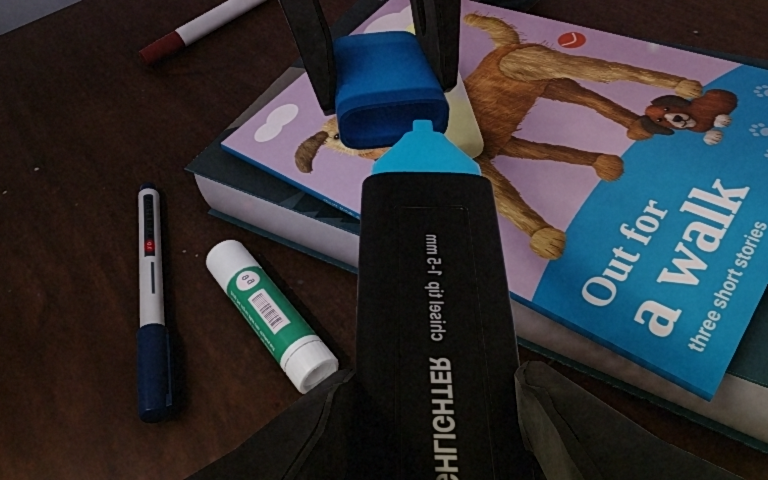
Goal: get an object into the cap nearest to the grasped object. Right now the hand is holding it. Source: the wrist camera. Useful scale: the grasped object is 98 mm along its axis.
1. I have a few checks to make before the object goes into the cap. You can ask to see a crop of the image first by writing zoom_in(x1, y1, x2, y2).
zoom_in(250, 20, 520, 290)
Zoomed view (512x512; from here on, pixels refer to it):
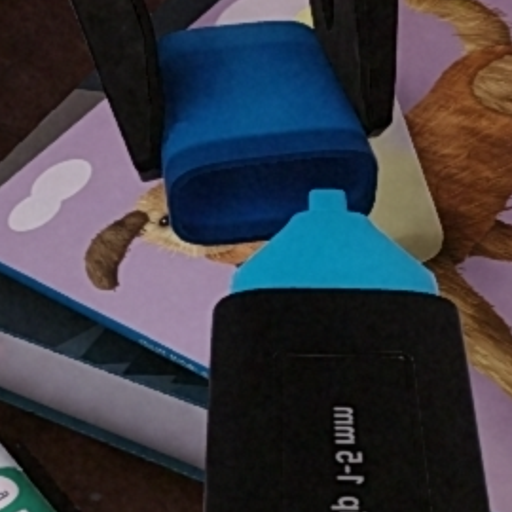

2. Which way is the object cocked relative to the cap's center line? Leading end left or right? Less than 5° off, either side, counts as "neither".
Right

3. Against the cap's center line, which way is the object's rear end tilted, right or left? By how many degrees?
9.8° left

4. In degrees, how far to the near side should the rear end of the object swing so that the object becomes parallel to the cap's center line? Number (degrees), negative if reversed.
-4.4

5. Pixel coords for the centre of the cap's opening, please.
(274,198)

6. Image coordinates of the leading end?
(326,193)

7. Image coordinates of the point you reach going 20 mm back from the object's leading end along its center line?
(332,301)

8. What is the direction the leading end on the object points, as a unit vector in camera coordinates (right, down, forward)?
[0.01, -0.75, 0.66]

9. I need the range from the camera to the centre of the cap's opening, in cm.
14.0 cm

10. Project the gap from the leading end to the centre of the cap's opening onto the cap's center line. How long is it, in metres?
0.0012 m

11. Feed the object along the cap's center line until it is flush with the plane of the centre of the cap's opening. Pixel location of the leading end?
(324,187)
